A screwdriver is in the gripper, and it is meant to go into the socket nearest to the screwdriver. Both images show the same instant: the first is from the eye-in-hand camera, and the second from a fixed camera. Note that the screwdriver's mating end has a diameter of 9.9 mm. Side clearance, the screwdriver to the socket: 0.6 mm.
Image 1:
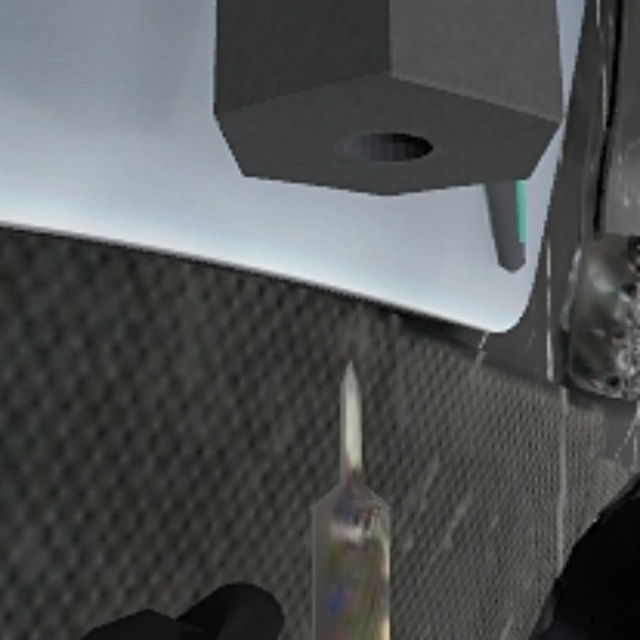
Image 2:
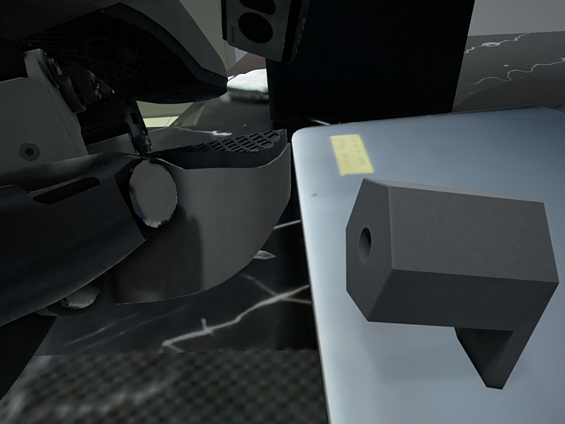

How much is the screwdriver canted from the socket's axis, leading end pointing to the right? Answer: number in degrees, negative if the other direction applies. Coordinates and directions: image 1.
-0.5
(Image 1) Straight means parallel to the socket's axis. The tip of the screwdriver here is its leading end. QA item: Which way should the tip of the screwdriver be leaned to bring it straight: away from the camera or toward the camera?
The tip should be leaned 1.6° toward the camera.
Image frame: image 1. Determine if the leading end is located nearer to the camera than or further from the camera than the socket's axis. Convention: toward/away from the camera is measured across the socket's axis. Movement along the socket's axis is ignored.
Further
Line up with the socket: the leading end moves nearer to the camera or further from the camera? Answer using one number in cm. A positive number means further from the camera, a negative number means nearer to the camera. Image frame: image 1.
-0.48
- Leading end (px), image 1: [350, 359]
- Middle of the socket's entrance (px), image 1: [388, 147]
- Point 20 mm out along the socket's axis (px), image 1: [389, 300]
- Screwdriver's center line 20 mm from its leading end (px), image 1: [351, 516]
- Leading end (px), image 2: [275, 256]
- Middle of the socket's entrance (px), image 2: [364, 244]
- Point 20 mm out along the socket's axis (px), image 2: [301, 239]
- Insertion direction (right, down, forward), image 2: [0.99, 0.10, 0.12]
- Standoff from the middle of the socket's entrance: 2.69 cm
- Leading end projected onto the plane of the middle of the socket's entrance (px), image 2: [359, 263]
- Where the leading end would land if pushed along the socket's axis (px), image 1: [349, 159]
